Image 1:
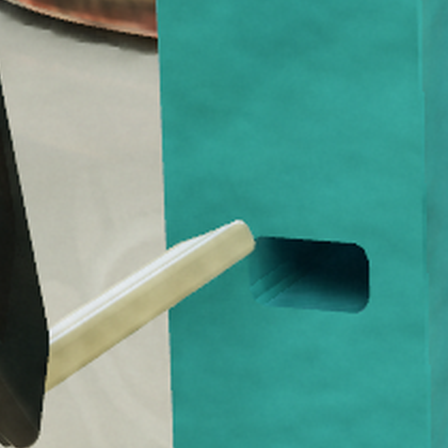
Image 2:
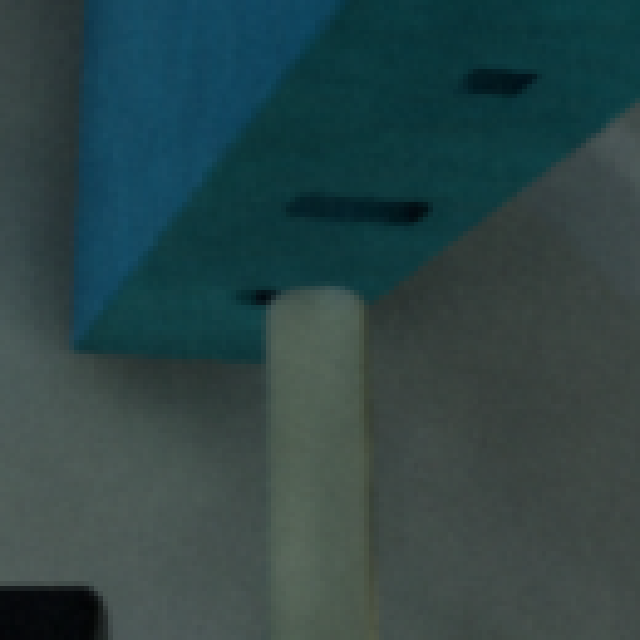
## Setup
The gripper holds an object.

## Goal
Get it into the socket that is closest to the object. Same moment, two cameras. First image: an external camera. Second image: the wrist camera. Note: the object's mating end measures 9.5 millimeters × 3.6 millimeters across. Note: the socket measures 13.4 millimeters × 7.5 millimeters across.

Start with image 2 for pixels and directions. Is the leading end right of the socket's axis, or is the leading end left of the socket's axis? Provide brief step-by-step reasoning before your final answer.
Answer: Leading end at [317, 290], socket at [358, 209]
Gap along the axis ≈ 9.5 mm
Pushed straight in, it lands at [316, 188]
Its miss has a component of 41.7 px left
Scale that way ≈ 10.75 px/mm
Offset = 41.7 / 10.75 = 3.9 mm
Answer: left

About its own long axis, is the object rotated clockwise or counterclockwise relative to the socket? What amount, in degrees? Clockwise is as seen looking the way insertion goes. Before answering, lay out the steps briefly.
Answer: Across its leading end, its midline runs from [268, 292] to [366, 288]
Matched to the socket, that would run from [269, 286] to [364, 293]
So it's rolled about 24° counterclockwise
Answer: counterclockwise, 24 deg

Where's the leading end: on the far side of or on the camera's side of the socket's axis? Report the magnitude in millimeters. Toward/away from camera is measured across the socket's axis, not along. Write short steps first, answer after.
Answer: Image 2: leading end at [317, 290], socket at [358, 209]
Image 1: leading end at [220, 244], socket at [308, 274]
Let g be the gap along the axis, d the offset away from image 2's camera, and s the offset to the right in image 2
s ≈ -3.9 mm
In image 2 it looks 7.2 mm out along the axis: 0.96 g + 0.29 d = 7.2
In image 1 it looks -7.7 mm across the axis (down is positive): 0.94 d + 0.34 s = -7.7
Solving: g = 9.5 mm, d = -6.8 mm
Answer: camera's side, 6.8 mm
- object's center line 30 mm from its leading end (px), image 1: [99, 324]
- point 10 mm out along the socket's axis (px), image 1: [272, 300]
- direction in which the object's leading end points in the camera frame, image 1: [0.33, -0.24, 0.91]
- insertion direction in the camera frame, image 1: [0.33, -0.24, 0.91]
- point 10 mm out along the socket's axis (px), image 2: [359, 313]
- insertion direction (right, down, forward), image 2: [0.01, -0.93, 0.37]
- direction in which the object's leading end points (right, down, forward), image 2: [0.01, -0.93, 0.37]
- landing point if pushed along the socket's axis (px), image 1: [255, 220]
